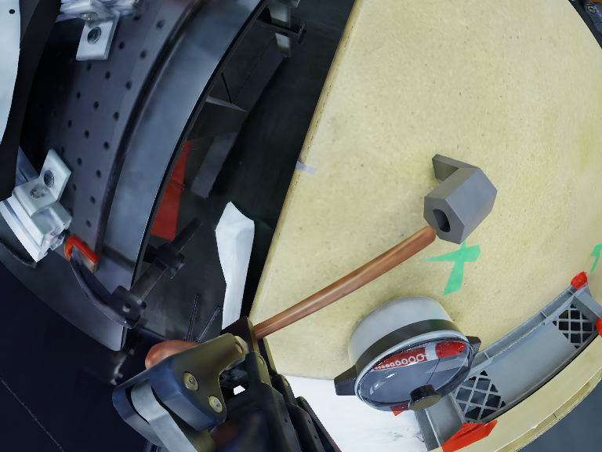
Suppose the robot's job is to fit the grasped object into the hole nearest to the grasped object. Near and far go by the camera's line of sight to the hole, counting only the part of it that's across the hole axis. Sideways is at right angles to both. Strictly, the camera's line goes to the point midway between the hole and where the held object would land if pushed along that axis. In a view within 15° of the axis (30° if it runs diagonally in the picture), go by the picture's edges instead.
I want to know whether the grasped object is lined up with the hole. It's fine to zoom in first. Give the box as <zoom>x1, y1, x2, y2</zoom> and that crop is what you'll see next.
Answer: <zoom>370, 180, 470, 280</zoom>
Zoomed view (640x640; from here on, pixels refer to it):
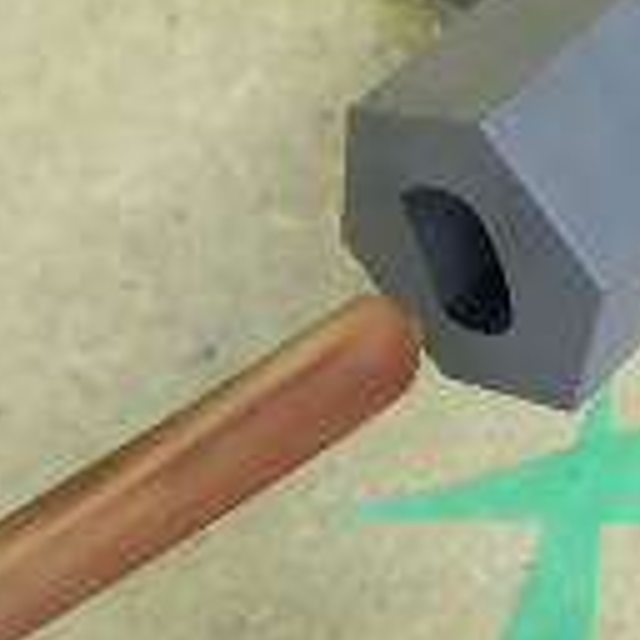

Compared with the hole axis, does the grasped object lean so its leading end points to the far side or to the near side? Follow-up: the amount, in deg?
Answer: near side, 8°

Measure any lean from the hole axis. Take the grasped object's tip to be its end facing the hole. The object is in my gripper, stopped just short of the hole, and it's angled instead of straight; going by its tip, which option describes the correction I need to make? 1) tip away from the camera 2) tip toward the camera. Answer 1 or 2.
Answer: 1
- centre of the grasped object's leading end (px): [415, 322]
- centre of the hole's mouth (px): [461, 262]
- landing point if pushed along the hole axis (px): [453, 288]
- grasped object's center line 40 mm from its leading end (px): [83, 539]

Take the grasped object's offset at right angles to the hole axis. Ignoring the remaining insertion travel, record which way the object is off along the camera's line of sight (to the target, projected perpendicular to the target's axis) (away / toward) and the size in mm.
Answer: Away, 4 mm
